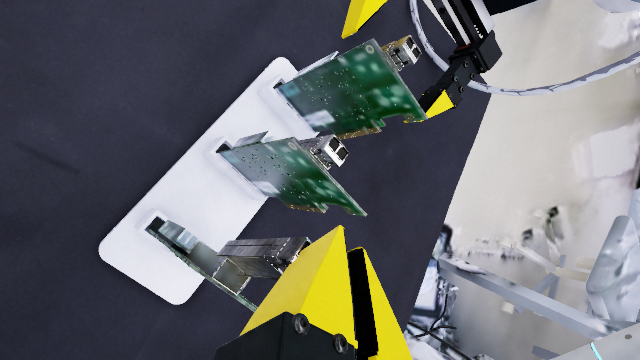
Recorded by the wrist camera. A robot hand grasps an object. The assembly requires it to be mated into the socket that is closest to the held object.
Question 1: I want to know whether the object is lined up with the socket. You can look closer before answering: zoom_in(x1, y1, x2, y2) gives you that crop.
zoom_in(170, 180, 320, 330)
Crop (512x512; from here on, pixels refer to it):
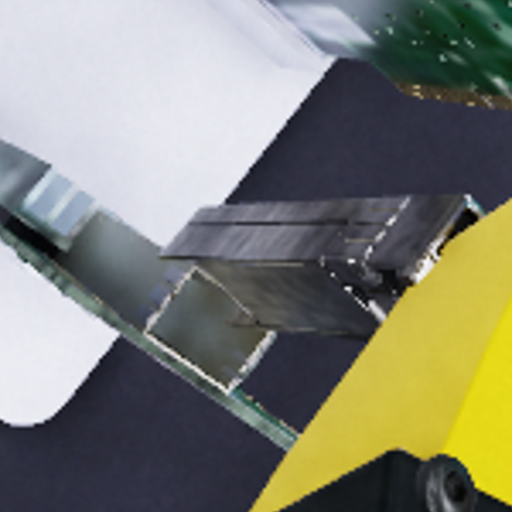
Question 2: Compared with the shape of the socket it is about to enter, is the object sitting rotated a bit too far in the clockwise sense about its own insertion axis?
Yes
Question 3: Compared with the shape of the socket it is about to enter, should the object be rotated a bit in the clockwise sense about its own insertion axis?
No
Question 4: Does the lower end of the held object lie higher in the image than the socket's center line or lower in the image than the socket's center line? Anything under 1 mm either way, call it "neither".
Higher
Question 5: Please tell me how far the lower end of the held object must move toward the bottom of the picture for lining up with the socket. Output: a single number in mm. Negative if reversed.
9
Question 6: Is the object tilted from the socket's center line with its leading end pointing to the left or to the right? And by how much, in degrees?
Left, 7°
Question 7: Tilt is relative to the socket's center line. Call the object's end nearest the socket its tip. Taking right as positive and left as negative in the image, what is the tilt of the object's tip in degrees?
-7°
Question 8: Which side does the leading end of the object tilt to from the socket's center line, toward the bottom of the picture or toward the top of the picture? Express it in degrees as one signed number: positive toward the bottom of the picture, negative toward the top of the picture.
9
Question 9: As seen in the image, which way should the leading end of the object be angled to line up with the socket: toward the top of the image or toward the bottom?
top
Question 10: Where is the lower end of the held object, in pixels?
(211, 265)
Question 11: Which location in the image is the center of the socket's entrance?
(211, 329)
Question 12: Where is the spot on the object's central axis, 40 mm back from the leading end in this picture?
(386, 272)
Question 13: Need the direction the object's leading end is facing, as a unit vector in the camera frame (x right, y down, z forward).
[-0.64, 0.15, 0.75]
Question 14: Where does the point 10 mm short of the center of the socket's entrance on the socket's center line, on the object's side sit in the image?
(239, 348)
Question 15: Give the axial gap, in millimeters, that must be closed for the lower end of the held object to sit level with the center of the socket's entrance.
1 mm
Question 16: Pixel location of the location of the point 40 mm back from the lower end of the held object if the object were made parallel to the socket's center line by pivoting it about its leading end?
(347, 341)
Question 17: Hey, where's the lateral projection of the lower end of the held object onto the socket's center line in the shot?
(214, 332)
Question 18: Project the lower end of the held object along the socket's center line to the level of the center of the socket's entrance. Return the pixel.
(208, 264)
